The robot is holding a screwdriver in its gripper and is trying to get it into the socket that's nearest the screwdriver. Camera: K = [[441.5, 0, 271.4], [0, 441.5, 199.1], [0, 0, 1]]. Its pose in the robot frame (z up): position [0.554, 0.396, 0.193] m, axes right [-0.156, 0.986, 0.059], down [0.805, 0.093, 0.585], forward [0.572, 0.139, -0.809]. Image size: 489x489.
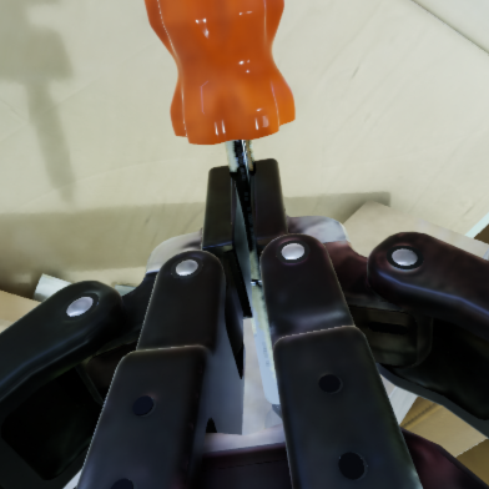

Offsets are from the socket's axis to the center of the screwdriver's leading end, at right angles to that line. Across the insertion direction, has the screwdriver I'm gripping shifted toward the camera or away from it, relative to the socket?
It has shifted toward the camera.
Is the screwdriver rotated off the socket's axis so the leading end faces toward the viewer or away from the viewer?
Toward
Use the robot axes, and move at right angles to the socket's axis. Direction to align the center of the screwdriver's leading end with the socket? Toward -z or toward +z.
-z
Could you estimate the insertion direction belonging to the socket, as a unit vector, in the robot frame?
[0.97, 0.26, 0.00]
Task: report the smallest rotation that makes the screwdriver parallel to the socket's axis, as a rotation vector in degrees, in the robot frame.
[-3, 10, -1]
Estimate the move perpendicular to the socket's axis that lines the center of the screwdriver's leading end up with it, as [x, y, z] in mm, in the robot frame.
[0.0, 0.0, -1.0]
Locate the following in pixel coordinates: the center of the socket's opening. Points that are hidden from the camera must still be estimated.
(284,422)
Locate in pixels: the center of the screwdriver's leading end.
(283,418)
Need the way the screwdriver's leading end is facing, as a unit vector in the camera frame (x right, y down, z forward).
[0.12, 0.89, 0.43]
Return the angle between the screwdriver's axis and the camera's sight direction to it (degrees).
38 degrees
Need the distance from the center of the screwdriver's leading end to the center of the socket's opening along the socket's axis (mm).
4.2 mm
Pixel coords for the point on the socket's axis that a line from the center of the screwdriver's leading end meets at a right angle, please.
(282,415)
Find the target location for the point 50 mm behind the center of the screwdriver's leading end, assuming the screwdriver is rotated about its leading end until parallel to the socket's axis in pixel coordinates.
(267,326)
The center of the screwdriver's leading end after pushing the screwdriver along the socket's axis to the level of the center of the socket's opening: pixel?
(284,424)
